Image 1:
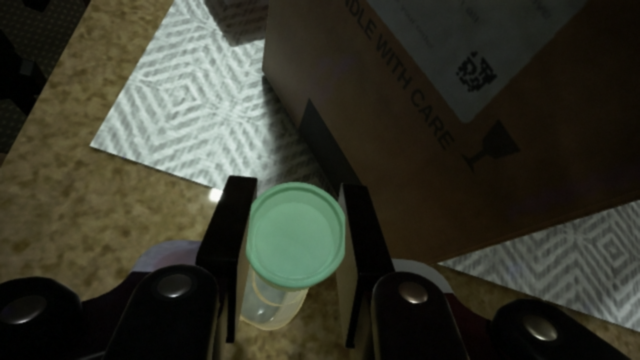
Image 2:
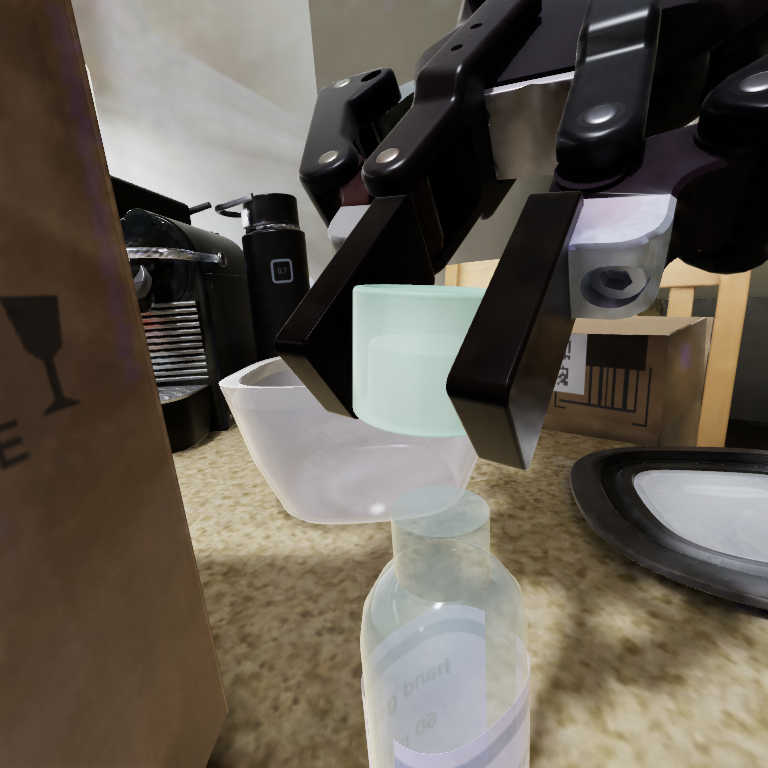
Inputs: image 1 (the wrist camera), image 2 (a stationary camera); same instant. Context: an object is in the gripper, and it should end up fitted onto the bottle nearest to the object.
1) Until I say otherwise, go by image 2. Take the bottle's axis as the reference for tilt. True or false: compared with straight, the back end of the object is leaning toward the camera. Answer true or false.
true

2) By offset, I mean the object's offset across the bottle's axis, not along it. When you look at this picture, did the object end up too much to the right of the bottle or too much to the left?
left

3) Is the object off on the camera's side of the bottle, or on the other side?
the camera's side

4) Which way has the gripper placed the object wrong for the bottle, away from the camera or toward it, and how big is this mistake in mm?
Toward the camera, 5.3 mm.

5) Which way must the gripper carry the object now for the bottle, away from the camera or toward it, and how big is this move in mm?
Away from the camera, 5.3 mm.

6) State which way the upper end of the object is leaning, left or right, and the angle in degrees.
Right, 6 degrees
